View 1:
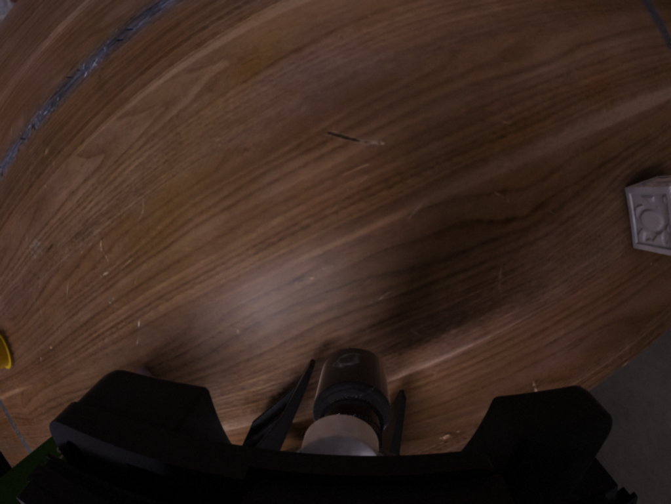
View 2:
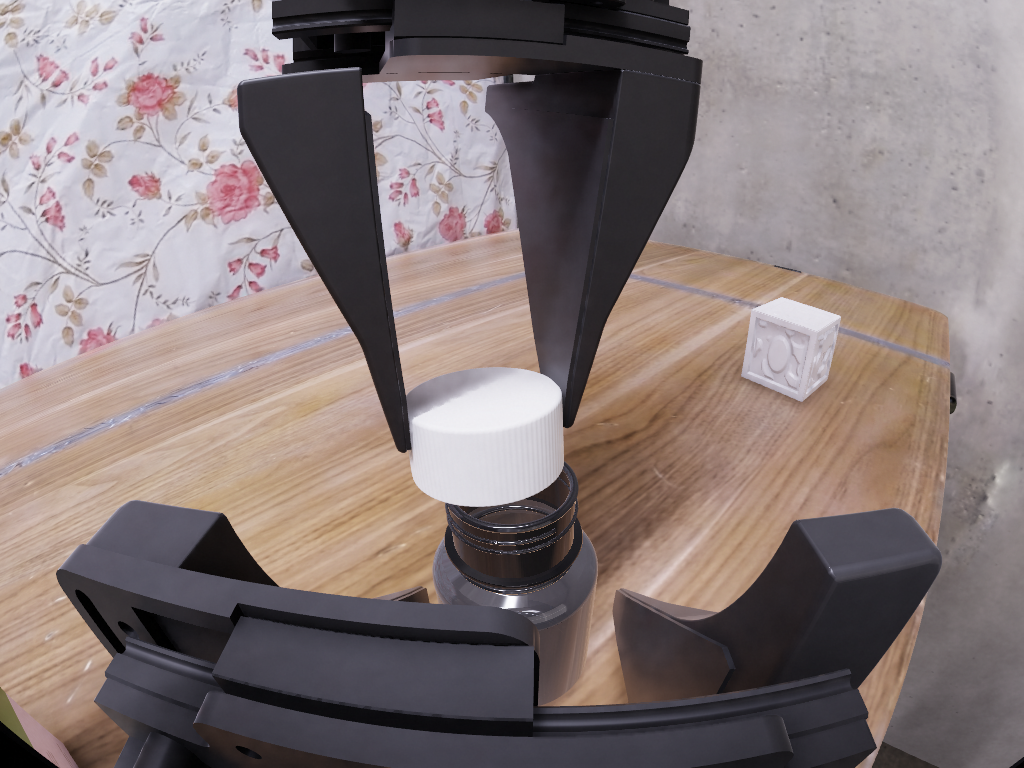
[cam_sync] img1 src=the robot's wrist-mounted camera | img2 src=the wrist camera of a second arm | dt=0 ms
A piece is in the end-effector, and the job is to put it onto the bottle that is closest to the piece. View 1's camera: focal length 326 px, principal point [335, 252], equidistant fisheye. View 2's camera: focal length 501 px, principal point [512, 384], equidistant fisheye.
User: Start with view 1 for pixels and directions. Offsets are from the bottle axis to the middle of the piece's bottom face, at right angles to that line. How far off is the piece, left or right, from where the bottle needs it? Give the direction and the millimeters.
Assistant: 4.5 mm left

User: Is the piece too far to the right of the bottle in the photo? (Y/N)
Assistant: N

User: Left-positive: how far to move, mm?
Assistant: -4.5 mm

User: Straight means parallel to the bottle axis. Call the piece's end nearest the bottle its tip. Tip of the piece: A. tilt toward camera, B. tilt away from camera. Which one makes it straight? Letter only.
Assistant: A

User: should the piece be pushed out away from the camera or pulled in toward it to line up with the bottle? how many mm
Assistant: pushed out away from the camera, 4.1 mm
